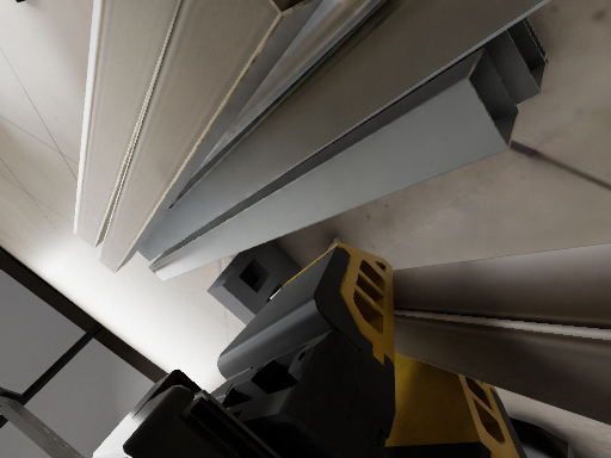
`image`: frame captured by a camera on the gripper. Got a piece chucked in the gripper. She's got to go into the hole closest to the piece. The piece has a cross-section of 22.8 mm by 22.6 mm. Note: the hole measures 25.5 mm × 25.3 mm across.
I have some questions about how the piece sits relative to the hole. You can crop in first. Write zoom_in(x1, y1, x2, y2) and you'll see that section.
zoom_in(220, 230, 340, 350)
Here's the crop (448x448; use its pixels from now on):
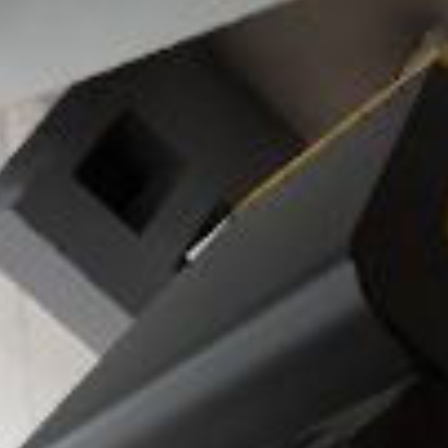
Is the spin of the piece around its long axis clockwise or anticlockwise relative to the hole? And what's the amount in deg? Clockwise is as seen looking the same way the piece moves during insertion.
clockwise, 10°
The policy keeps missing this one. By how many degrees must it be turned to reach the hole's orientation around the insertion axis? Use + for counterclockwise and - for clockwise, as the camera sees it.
10°
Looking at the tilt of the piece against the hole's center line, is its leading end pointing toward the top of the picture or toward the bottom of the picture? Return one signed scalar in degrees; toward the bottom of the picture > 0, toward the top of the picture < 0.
-3
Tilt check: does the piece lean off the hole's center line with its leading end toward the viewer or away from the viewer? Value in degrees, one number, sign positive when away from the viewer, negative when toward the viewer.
20
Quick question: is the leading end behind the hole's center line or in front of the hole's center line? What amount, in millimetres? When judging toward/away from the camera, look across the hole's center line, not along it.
in front, 0.4 mm
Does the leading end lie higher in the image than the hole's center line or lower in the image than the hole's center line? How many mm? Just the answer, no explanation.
lower, 0.3 mm
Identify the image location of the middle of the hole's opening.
(229, 261)
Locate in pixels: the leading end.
(243, 259)
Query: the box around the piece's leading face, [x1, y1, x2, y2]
[185, 200, 300, 320]
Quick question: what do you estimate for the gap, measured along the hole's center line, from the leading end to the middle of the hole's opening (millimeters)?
8.3 mm
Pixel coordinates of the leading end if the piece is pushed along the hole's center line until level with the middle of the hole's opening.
(228, 262)
